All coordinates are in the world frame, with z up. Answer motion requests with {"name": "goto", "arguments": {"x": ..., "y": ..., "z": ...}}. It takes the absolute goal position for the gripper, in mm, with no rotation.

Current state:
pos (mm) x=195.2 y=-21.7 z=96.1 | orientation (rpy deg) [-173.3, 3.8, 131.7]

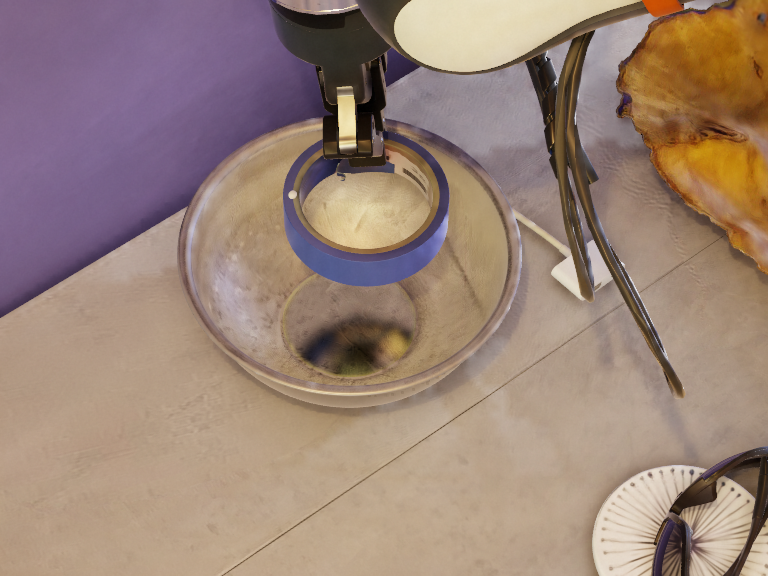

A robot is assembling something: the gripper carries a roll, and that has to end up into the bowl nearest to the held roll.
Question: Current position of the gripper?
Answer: x=195.2 y=-21.7 z=96.1

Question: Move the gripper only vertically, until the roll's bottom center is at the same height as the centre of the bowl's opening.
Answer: {"name": "goto", "arguments": {"x": 195.2, "y": -21.7, "z": 87.4}}
